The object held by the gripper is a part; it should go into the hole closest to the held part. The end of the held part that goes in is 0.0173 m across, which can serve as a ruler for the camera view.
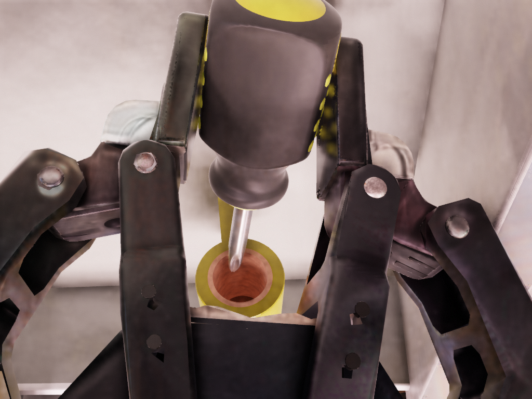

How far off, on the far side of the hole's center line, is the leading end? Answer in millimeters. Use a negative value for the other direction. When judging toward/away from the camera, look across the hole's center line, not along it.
2
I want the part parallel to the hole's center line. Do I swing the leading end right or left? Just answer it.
Right
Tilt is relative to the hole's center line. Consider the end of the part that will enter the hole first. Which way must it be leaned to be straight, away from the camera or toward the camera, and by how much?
Away from the camera, 12.2°
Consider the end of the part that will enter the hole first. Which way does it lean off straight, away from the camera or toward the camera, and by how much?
Toward the camera, 12.2°
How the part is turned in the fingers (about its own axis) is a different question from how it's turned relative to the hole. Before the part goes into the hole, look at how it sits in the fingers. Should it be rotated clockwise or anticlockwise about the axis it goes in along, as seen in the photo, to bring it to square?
It should be rotated clockwise.
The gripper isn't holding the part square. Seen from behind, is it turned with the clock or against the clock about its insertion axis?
It's turned against the clock.
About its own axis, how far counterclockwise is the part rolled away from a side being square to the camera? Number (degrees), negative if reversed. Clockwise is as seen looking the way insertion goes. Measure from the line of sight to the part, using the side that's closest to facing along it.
8.5
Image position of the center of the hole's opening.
(240, 276)
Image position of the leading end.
(232, 270)
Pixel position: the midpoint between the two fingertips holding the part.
(267, 50)
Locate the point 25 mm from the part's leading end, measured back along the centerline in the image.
(241, 222)
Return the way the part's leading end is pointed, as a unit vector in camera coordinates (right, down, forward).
[-0.15, 0.72, 0.67]
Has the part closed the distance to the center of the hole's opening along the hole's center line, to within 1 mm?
Yes
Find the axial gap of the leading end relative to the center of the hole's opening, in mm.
0 mm
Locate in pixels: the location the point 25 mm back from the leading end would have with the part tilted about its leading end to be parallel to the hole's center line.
(230, 235)
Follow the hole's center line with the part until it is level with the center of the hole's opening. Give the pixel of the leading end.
(232, 271)
